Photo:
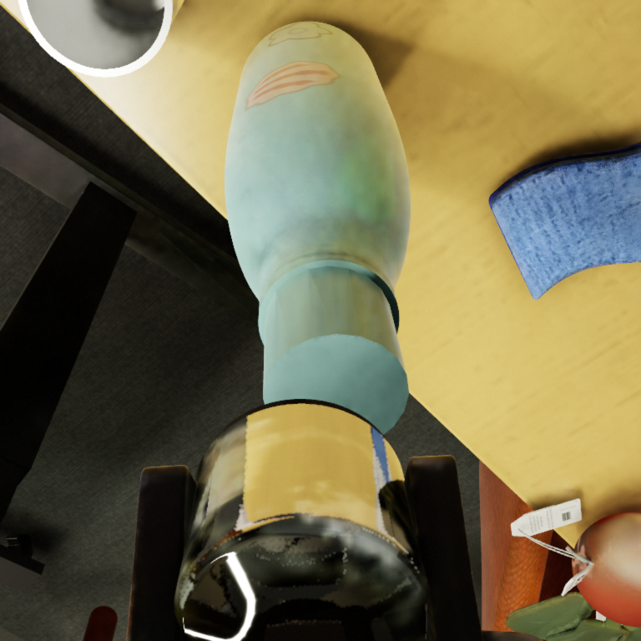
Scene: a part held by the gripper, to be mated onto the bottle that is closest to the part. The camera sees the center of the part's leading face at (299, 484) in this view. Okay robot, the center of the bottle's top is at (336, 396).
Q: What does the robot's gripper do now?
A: Tilt the part's rear end 6° farther from the camera, pivoting on its leading end. Move the part 8.3 mm right and 4.7 mm farther from the camera. Then guide it straight on.
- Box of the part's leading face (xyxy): [198, 398, 398, 562]
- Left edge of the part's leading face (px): (199, 491)
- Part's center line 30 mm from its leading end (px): (305, 611)
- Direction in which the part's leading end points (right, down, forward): [-0.06, -0.42, 0.90]
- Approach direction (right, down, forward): [-0.04, -0.52, 0.85]
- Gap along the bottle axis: 32.0 mm
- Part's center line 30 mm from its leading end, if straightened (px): (302, 626)
